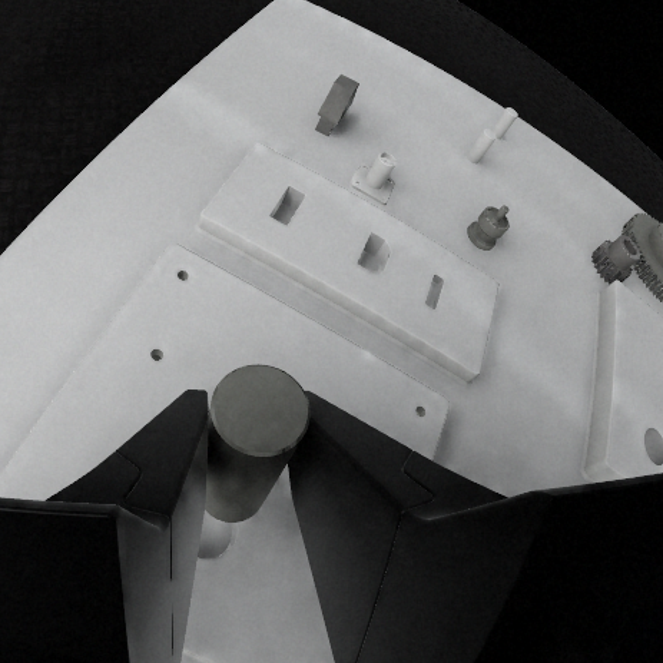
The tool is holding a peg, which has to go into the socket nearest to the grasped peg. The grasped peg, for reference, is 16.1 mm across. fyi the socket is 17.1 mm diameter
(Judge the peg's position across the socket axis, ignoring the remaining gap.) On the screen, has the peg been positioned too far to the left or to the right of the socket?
It has been positioned too far to the right.
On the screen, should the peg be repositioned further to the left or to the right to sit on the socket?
It should be repositioned further to the left.
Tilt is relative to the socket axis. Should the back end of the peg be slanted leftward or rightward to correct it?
It should be slanted rightward.
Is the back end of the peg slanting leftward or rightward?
It slants leftward.
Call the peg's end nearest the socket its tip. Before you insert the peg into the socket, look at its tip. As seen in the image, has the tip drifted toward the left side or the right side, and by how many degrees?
The right side, 7 degrees
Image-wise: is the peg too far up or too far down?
Too far up
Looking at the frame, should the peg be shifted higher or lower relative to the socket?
Lower
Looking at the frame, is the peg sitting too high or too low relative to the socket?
Too high
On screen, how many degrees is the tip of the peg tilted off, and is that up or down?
3°, down
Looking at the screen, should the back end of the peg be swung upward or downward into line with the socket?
downward
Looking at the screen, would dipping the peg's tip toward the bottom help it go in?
No
